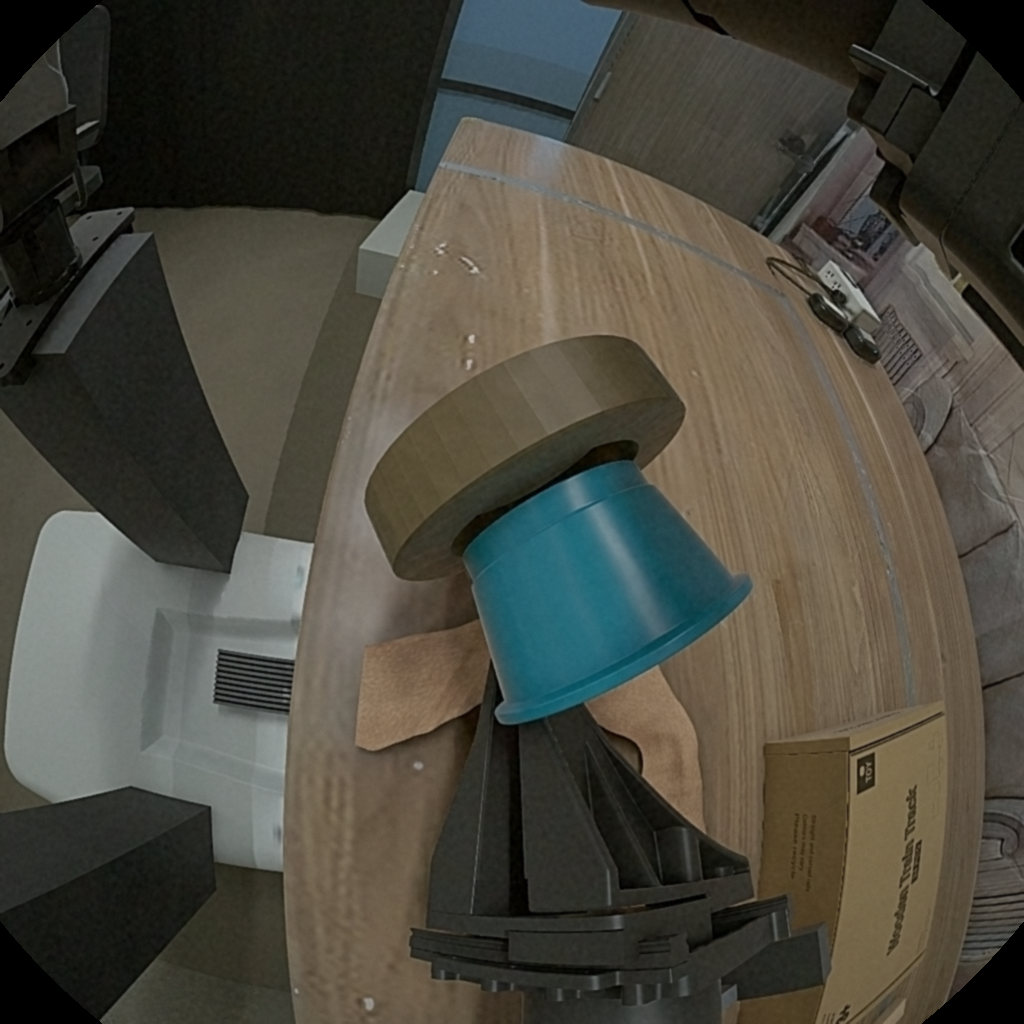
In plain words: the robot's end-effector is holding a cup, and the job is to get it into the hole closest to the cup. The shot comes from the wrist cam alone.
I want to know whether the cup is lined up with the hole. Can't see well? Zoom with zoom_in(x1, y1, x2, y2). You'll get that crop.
zoom_in(350, 340, 720, 710)
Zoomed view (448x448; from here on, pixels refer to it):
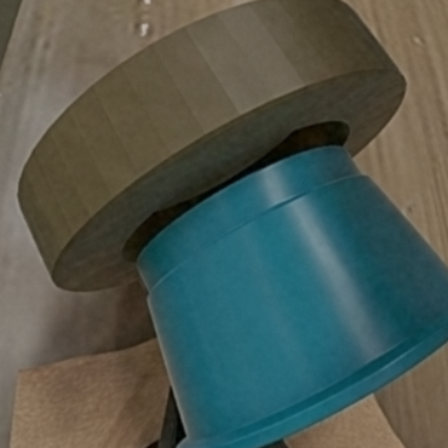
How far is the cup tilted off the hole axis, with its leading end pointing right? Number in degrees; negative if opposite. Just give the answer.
1
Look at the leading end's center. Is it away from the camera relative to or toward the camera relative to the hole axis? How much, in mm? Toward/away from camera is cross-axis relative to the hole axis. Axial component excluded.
3 mm toward
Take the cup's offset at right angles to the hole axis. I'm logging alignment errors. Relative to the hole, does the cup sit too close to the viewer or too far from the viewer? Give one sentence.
It sits too close to the viewer.
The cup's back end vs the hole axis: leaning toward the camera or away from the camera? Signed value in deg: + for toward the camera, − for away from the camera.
1
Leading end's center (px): (244, 213)
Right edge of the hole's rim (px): (349, 133)
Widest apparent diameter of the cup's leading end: 240 px
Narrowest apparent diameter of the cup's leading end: 53 px
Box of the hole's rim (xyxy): [122, 120, 349, 262]
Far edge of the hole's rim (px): (250, 218)
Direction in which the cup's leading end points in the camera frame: [-0.45, -0.85, 0.26]
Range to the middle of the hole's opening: 12.9 cm
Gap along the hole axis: 4 mm
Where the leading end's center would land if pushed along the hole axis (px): (234, 196)
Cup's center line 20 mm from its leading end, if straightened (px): (288, 289)
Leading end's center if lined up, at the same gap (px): (248, 214)
